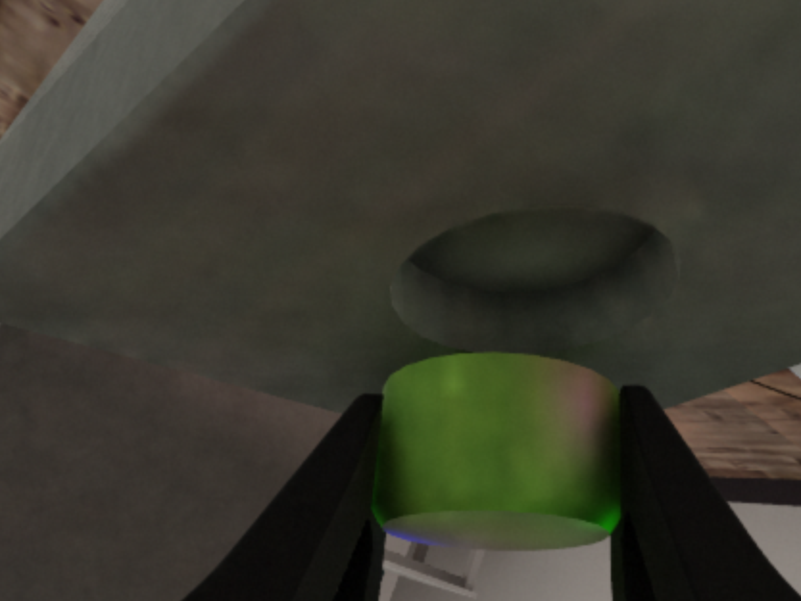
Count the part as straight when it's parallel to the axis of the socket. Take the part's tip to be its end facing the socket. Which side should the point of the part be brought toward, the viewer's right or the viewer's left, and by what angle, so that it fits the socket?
The viewer's left, 7°
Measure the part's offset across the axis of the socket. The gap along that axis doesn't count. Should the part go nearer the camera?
Yes
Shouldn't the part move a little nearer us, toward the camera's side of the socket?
Yes
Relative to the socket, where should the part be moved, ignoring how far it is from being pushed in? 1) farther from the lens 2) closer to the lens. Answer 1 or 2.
2
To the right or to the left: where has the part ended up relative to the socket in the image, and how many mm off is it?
To the left, 6 mm
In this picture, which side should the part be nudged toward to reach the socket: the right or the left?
It should be nudged toward the right.
